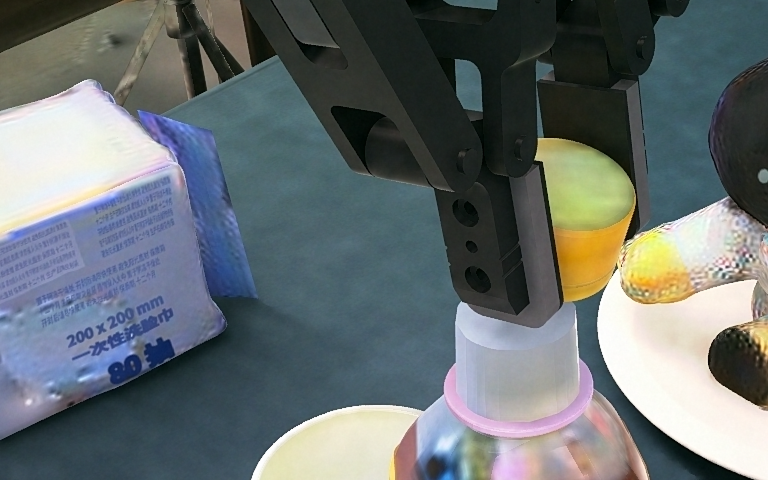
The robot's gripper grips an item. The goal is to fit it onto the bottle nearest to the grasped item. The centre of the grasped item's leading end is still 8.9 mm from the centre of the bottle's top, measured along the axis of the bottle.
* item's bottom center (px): (543, 251)
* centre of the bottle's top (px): (515, 314)
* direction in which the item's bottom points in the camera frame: [-0.14, 0.73, 0.67]
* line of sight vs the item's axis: 49°
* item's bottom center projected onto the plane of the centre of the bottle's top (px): (545, 284)
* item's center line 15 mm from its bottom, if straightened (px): (541, 194)

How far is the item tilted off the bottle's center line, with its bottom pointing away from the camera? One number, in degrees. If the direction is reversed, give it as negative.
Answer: +10

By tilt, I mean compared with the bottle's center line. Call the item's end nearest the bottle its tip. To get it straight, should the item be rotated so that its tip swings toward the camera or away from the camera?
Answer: Toward the camera

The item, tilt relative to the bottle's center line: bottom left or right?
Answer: left

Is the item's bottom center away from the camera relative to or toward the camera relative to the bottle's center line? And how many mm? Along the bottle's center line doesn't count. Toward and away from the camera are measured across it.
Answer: 11.0 mm away

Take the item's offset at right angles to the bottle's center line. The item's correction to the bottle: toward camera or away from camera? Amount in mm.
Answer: Toward camera, 11.0 mm.
